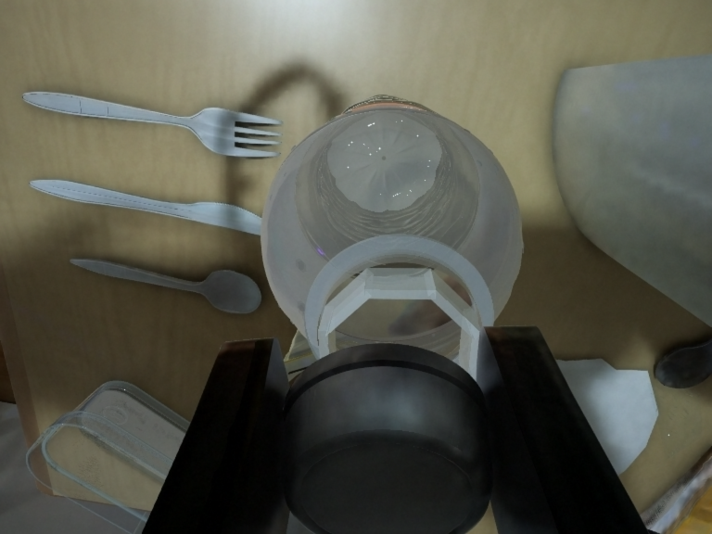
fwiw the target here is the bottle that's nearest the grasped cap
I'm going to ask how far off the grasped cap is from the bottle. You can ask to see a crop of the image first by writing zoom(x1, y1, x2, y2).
zoom(180, 140, 520, 480)
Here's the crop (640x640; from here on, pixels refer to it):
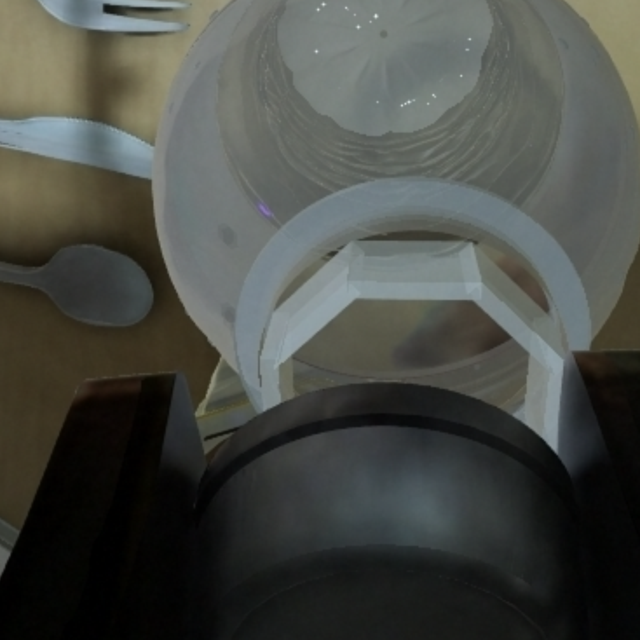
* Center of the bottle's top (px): (411, 416)
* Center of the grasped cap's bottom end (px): (384, 532)
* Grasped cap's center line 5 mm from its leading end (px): (384, 590)
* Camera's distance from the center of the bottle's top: 5.9 cm
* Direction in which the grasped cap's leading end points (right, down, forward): [0.05, -0.48, 0.87]
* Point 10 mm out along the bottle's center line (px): (417, 512)
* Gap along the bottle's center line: 3.4 mm
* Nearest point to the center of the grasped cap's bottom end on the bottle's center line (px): (413, 444)
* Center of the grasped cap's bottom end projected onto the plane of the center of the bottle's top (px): (383, 500)

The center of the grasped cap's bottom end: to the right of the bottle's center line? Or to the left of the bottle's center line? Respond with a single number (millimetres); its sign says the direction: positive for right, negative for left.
-2.4

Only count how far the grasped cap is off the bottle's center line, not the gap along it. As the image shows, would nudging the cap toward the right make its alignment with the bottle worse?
No

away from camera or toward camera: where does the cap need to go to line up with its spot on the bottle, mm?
toward camera, 8.4 mm

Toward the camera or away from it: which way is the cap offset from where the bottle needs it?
Away

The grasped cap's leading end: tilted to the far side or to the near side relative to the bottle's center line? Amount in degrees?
5° to the near side
